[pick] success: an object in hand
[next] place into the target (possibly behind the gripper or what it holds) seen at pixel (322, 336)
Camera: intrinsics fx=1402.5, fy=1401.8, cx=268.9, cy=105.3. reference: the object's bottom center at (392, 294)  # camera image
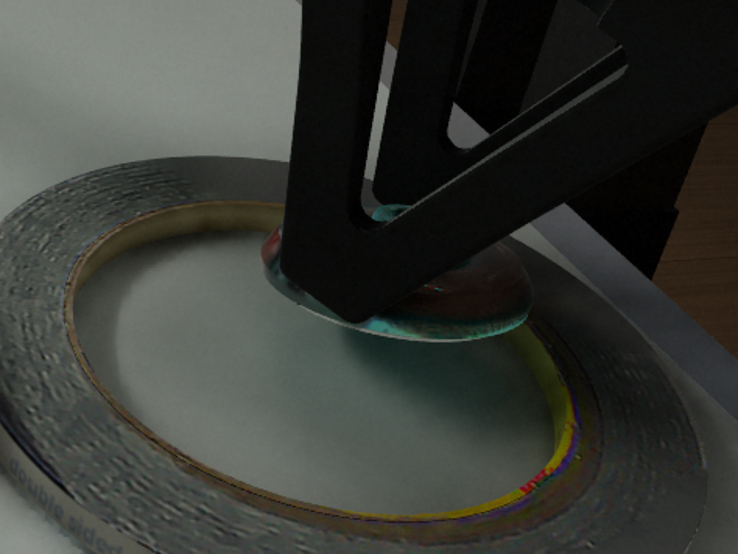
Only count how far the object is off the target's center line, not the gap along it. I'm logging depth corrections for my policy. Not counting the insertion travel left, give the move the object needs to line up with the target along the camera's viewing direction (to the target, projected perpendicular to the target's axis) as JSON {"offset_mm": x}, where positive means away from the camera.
{"offset_mm": -8}
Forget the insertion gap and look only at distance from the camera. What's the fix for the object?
Move it toward the camera.
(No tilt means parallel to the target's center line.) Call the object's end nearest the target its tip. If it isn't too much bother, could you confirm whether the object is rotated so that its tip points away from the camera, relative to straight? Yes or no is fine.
No
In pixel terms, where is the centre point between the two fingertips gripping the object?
(365, 253)
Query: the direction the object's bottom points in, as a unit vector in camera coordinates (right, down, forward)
[-0.14, 0.96, 0.24]
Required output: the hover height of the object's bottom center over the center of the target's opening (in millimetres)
6
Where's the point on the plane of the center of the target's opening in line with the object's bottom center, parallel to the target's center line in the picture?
(382, 326)
